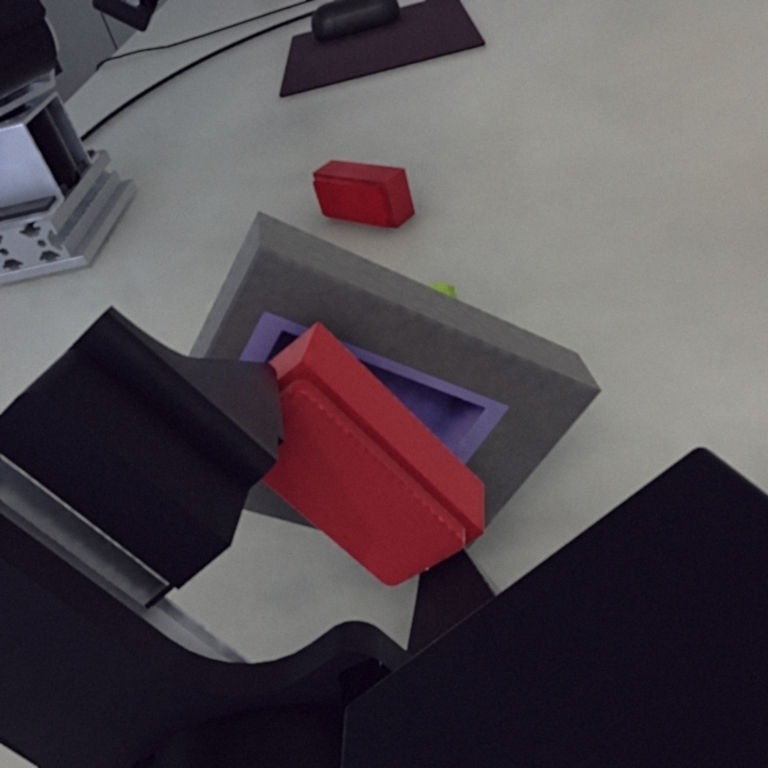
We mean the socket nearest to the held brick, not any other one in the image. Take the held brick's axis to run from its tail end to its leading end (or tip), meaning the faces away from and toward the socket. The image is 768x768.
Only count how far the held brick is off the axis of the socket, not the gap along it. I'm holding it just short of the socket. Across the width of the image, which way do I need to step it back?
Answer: To the right.
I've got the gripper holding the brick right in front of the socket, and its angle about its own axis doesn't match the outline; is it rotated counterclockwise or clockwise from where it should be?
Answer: It's rotated 18° clockwise from where it should be.
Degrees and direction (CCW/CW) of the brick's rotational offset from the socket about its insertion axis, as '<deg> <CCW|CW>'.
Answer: 18 CW
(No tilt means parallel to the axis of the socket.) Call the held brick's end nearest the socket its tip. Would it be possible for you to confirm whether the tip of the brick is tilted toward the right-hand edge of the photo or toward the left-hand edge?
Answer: It is tilted toward the right-hand edge.
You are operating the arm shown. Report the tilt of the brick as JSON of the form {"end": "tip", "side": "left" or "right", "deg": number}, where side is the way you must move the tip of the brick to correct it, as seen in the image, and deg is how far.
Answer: {"end": "tip", "side": "left", "deg": 14}
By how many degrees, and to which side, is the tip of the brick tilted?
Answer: 14° to the right
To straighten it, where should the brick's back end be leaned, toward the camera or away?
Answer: It should be leaned away from the camera.
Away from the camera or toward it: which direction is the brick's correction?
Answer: Away from the camera.
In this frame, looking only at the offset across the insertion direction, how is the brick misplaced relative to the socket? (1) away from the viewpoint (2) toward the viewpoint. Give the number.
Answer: 2
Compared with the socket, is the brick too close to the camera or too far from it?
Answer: Too close
